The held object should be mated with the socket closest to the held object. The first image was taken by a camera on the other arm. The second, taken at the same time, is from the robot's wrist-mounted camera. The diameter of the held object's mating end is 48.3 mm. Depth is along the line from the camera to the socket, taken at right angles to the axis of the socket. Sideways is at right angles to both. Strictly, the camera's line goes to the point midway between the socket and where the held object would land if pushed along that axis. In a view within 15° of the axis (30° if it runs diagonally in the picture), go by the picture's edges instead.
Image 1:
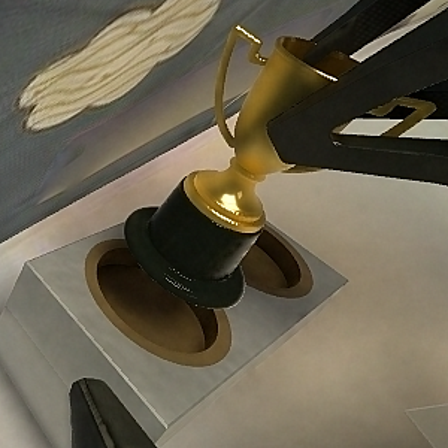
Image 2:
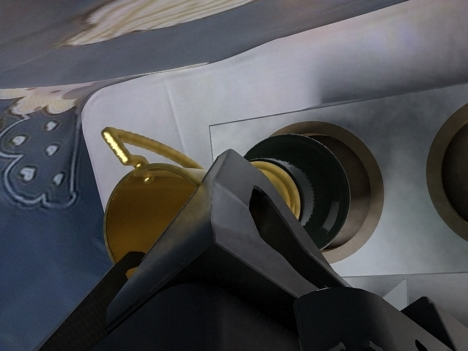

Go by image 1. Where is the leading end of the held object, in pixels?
(181, 254)
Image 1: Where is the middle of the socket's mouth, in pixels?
(155, 295)
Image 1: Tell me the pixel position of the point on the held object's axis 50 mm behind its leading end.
(249, 166)
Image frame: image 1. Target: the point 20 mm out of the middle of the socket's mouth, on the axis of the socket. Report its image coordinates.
(176, 264)
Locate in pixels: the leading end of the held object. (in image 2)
(288, 195)
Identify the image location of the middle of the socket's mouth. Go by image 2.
(309, 193)
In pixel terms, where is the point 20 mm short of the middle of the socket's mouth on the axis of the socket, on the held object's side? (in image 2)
(296, 194)
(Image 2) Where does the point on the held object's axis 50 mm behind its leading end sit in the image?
(237, 210)
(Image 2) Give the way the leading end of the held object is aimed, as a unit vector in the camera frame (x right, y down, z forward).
[0.41, -0.05, 0.91]
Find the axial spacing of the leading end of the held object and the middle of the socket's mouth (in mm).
26.5 mm
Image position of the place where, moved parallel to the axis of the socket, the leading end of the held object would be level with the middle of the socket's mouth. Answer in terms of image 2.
(307, 193)
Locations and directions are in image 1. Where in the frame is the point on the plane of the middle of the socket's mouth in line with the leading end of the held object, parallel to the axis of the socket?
(153, 296)
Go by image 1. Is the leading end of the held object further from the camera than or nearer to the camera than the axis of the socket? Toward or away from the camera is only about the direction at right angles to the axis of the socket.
Nearer
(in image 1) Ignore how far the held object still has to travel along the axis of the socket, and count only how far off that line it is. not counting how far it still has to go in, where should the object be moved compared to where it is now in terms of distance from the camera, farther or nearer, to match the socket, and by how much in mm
farther, 1.2 mm
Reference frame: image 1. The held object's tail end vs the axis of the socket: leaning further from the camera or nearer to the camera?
Nearer
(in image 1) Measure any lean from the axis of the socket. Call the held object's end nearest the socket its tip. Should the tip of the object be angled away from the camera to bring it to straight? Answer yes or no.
no
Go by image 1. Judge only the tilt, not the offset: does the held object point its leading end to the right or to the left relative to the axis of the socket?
Left
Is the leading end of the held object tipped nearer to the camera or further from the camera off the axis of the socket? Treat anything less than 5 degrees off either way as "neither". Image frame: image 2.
neither
